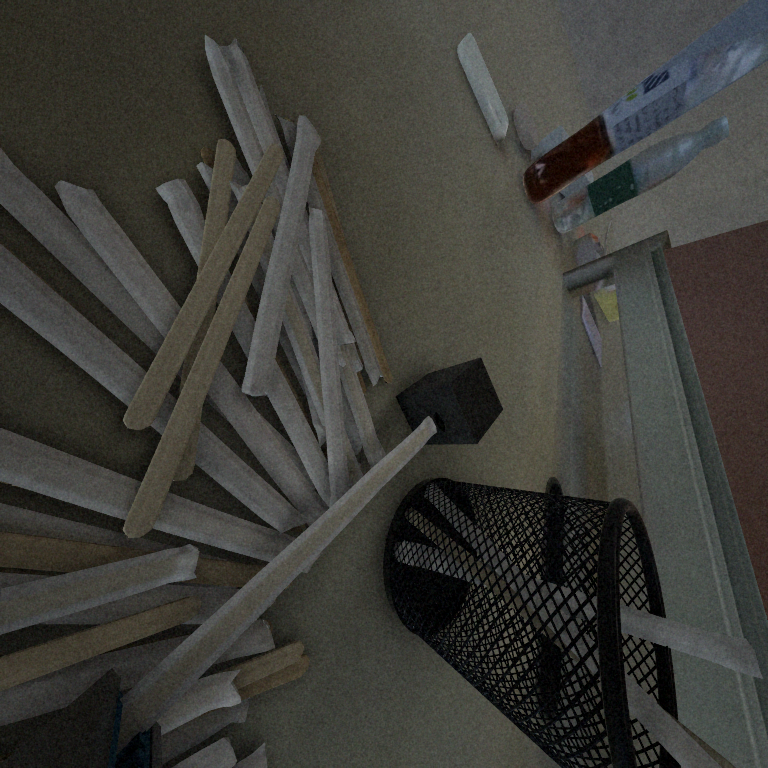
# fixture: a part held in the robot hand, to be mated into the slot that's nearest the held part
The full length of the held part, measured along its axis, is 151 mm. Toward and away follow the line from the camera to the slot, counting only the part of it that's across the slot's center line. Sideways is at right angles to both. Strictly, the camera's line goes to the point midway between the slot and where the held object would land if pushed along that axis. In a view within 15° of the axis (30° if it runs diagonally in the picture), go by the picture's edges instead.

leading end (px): (433, 423)
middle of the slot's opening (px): (439, 422)
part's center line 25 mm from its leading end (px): (405, 450)
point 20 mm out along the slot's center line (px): (419, 441)
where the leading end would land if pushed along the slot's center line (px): (440, 416)

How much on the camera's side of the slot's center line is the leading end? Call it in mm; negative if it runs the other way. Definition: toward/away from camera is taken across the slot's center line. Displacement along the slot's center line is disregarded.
+3

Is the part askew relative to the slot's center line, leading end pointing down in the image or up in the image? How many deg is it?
0°

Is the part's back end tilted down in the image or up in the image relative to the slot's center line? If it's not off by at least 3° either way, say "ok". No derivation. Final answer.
ok
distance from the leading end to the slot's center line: 4 mm
